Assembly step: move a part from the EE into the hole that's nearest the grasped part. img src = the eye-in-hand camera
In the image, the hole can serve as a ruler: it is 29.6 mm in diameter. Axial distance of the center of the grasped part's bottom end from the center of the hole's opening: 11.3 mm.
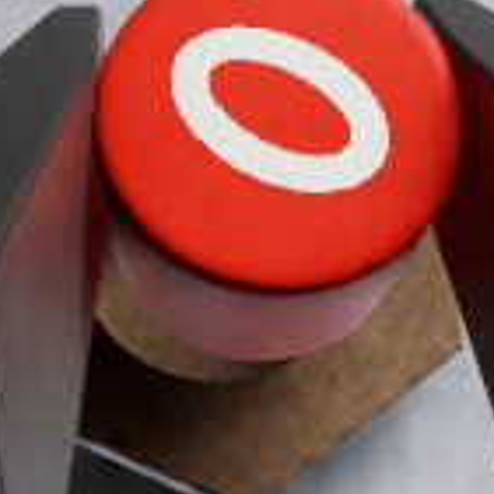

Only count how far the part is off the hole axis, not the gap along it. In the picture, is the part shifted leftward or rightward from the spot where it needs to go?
It's shifted rightward.
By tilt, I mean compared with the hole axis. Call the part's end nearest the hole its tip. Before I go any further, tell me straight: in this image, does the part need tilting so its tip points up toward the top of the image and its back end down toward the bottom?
Yes
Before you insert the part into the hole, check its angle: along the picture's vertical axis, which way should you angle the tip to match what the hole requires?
Up
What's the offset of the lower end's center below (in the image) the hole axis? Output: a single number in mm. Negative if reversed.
1
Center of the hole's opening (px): x=217, y=243
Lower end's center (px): x=258, y=220
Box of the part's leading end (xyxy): [111, 86, 403, 363]
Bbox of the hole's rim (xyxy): [76, 111, 357, 381]
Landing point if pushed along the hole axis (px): x=252, y=247
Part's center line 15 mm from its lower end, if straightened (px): x=268, y=175
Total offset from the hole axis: 4 mm
